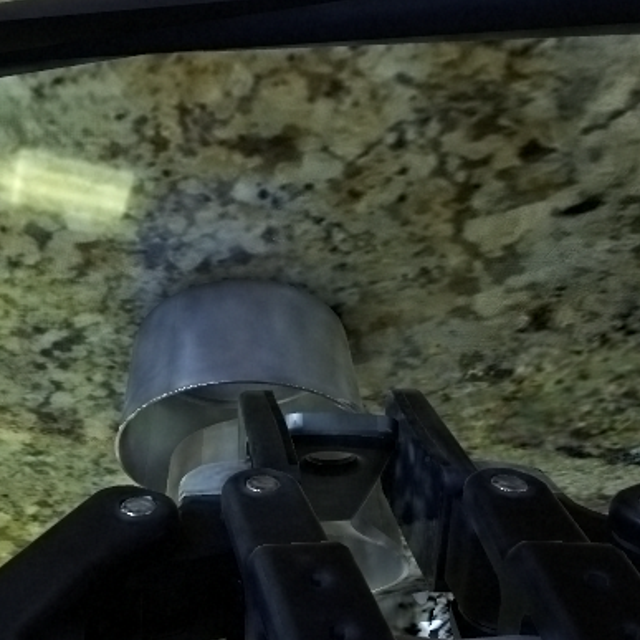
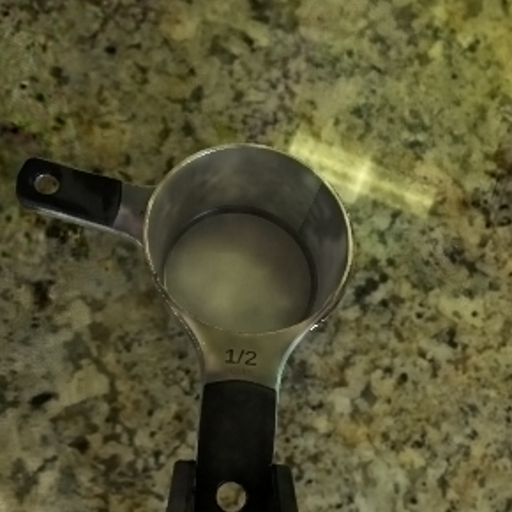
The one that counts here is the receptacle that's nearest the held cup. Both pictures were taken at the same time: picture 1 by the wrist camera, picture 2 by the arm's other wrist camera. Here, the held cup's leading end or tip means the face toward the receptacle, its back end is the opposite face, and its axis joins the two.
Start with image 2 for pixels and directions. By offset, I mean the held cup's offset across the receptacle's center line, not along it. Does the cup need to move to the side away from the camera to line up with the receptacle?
Yes
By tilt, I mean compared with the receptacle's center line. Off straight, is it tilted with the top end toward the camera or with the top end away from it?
Top away
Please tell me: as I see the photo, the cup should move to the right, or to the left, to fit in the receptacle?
To the right
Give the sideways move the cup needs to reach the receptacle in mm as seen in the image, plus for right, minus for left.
+3.5 mm
